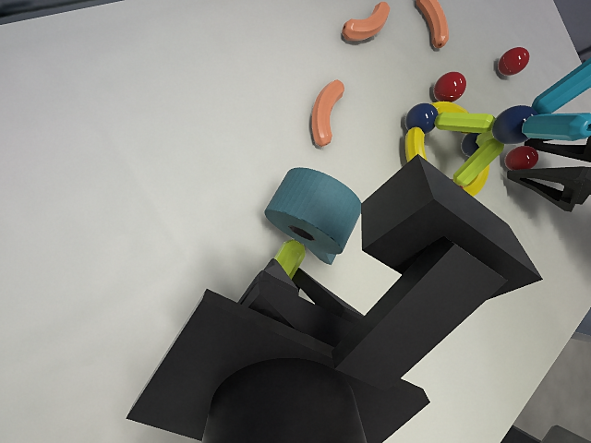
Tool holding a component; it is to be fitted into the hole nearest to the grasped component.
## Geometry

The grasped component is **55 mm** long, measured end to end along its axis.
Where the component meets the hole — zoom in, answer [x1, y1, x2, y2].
[230, 200, 330, 300]
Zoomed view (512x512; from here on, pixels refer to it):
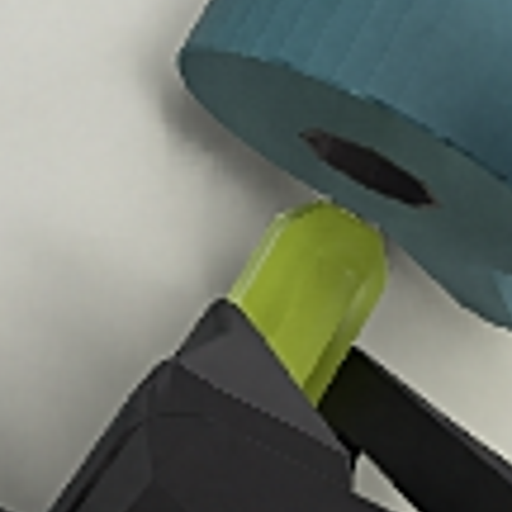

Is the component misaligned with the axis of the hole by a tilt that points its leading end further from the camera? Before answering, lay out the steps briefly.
If it were straight, the component would be seen about 79° from end-on
It's seen about 93° from end-on
Its tail end leans 93 - 79 = 14° further from the camera, so its leading end points nearer to the camera
Answer: no

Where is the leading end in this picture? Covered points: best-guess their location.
(351, 215)

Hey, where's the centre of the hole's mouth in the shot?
(370, 170)

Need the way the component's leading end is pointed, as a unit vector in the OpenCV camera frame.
[0.51, -0.86, 0.01]

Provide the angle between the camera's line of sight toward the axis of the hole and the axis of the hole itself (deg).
77°

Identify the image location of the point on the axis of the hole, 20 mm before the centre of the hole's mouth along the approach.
(305, 290)

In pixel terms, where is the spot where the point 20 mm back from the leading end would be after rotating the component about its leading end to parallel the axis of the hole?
(287, 336)

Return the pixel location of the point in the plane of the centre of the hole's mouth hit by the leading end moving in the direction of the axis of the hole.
(371, 177)

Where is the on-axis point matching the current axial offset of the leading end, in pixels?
(349, 209)
